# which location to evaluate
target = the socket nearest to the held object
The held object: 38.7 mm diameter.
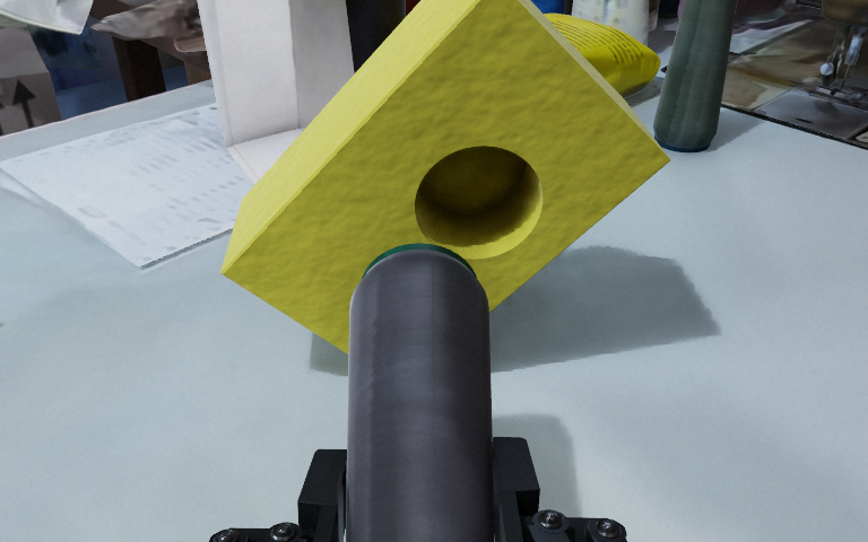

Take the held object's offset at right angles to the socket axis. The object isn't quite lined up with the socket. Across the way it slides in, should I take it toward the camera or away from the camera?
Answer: toward

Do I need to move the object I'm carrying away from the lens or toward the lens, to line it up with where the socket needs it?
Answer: I need to move it toward the lens.

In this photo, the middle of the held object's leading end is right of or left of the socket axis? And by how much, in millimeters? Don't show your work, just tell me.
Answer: 22.4 mm left

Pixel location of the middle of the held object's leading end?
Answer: (419, 292)

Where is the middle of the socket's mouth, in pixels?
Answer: (479, 205)

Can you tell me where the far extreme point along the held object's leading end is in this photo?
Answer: (428, 337)

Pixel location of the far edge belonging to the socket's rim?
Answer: (486, 258)

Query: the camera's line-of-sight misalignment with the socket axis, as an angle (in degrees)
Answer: 30.2

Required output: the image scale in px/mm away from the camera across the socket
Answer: 2.7

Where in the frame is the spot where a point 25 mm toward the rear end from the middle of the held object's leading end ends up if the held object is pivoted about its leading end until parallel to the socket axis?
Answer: (424, 349)

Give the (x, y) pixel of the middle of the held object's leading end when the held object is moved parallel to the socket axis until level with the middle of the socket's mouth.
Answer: (413, 228)
